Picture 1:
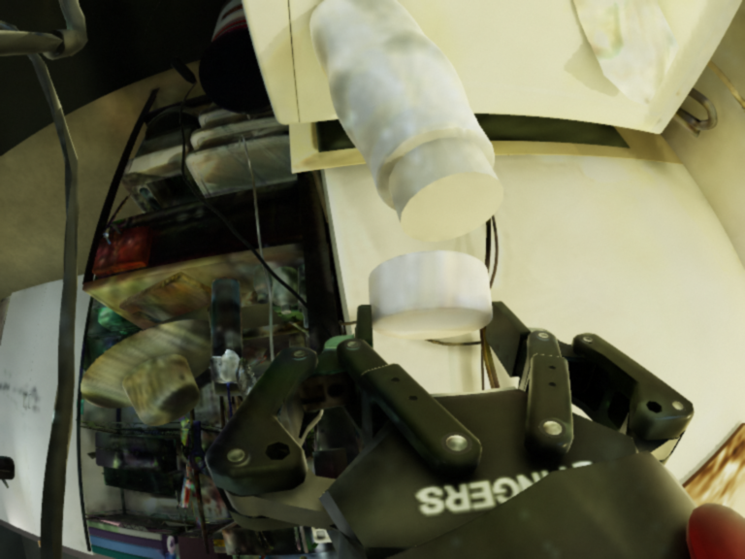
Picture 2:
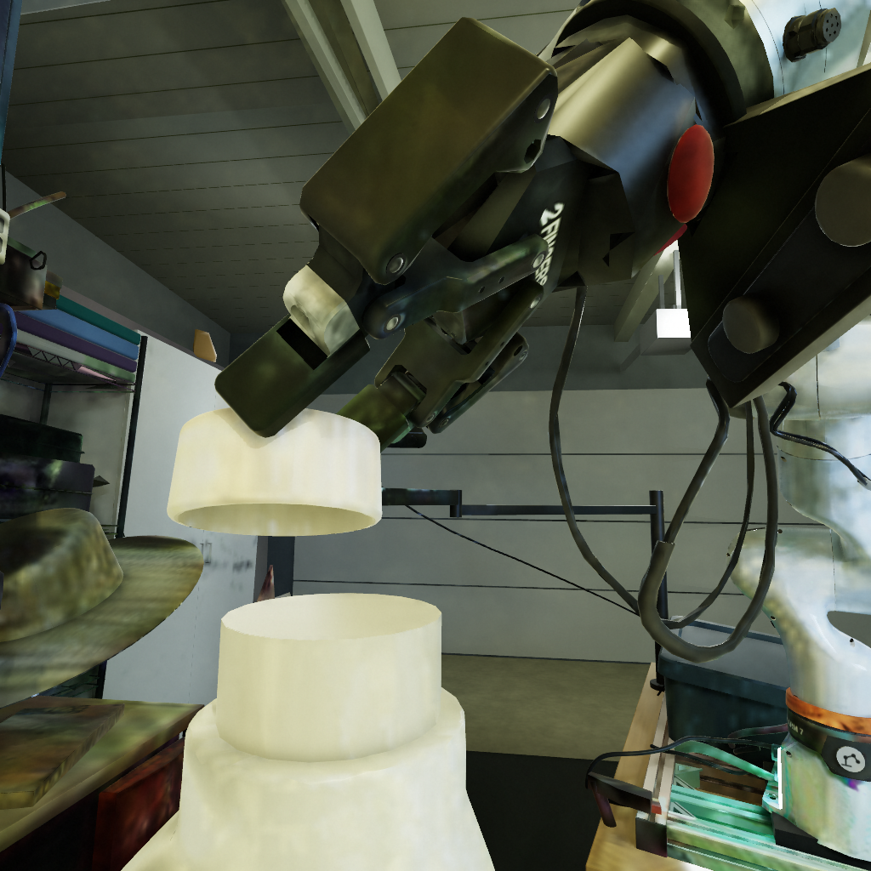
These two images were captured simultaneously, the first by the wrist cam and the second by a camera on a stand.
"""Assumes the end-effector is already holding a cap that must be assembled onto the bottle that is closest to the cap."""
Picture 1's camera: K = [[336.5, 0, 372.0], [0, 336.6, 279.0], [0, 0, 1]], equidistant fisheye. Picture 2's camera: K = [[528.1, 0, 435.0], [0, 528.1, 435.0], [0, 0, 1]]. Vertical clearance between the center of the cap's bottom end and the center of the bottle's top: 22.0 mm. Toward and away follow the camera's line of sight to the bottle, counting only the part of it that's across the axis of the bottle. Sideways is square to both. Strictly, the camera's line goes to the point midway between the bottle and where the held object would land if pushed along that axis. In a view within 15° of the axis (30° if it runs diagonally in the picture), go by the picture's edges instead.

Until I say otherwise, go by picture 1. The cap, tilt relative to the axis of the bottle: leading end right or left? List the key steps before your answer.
Leading end at (428, 276)
20 mm back along its center line: (430, 313)
If it were straight, that would be at (439, 311)
The difference has a component of 8.4 px left
At about 2.01 px/mm, that's 8.4 / 2.01 = 4.2 mm
Its tail end leans asin(4.2 / 20) = 12° that way, so its leading end points right
Final answer: right

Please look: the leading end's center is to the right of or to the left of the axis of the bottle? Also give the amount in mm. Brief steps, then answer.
Leading end at (428, 276), bottle at (453, 210)
Gap along the axis ≈ 22.0 mm
Pushed straight on, it lands at (416, 241)
Its miss has a component of 45.8 px left
Scale that way ≈ 1.9 px/mm
Offset = 45.8 / 1.9 = 24.1 mm
Final answer: 24.1 mm left

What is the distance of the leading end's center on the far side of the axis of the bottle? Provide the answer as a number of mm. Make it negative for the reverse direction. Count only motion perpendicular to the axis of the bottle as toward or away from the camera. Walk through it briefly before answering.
Picture 1: leading end at (428, 276), bottle at (453, 210)
Picture 2: leading end at (279, 522), bottle at (335, 612)
Let g be the gap along the axis, d the offset away from picture 1's camera, and s the offset to the right in picture 1
s ≈ -24.1 mm
In picture 1 it looks 26.0 mm out along the axis: 0.84 g + 0.54 d + 0.05 s = 26.0
In picture 2 it looks -17.5 mm across the axis (right is positive): -1.0 d + 0.06 s = -17.5
Solving: g = 22.1 mm, d = 16.1 mm
Final answer: 16.1

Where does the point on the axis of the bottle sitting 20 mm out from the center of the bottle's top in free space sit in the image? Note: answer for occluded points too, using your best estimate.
(467, 243)

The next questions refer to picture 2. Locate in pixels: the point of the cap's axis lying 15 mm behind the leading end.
(282, 474)

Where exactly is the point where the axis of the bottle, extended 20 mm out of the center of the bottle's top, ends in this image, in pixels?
(337, 534)

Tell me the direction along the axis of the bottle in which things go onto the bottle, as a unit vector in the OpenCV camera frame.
[-0.01, 0.99, -0.12]

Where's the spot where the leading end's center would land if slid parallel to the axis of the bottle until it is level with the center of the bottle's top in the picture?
(276, 597)
